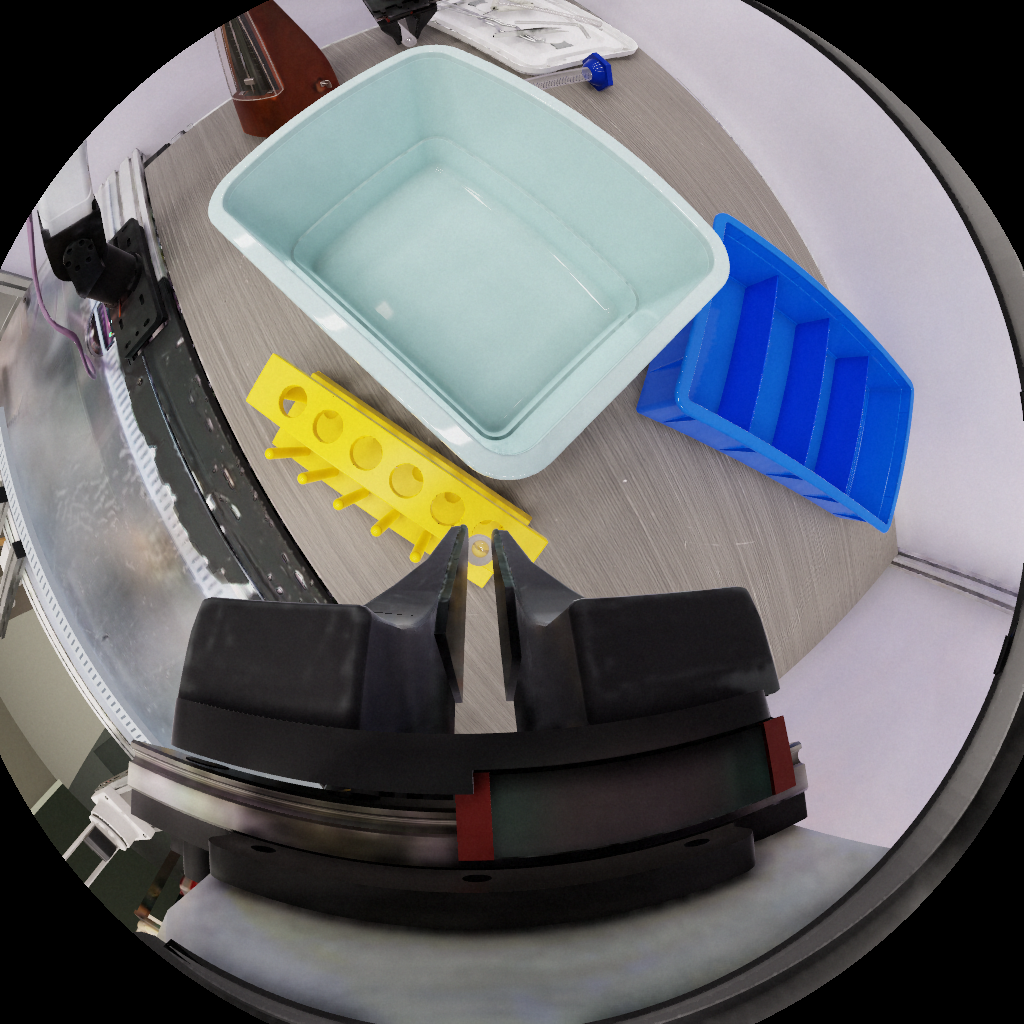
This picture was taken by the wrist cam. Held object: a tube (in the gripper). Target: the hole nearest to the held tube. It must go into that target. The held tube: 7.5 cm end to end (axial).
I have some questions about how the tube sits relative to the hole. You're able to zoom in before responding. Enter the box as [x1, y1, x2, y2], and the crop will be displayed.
[430, 500, 540, 610]
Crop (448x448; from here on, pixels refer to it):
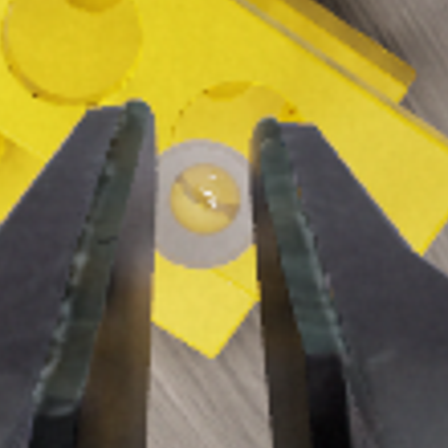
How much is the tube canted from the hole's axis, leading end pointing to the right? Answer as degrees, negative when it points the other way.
1
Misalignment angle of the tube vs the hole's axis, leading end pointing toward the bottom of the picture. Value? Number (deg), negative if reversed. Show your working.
Leading end at (205, 198)
50 mm back along its center line: (202, 202)
If it were straight, that would be at (216, 318)
The difference has a component of 112.1 px toward the top of the picture
At about 8.81 px/mm, that's 112.1 / 8.81 = 12.7 mm
Its rear end leans asin(12.7 / 50) = 15° that way, so its leading end points toward the bottom of the picture
Final answer: 15
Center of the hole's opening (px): (240, 150)
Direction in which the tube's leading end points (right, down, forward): [-0.07, 0.09, 0.99]
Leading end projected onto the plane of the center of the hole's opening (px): (201, 148)
